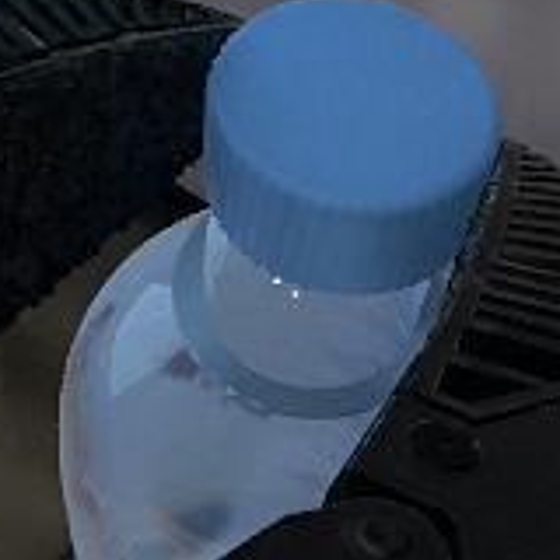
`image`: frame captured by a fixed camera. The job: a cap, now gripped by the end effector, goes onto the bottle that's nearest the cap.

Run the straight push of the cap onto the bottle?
Not yet. Tilt the cap's back end 2° to the right and 4° toward the viewer, pivoting on its lower end. Move the cap 0.9 mm to the left and 5.1 mm toward the viewer. Then push it straight on.

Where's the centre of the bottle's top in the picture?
[322, 245]

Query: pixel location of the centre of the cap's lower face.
[344, 184]

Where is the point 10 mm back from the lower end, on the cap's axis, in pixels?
[354, 121]

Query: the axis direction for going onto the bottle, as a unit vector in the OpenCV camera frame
[-0.23, 0.44, 0.87]

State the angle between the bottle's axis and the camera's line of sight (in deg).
34

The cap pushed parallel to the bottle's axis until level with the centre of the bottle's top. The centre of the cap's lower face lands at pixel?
[338, 210]

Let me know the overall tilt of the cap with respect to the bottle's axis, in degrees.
5
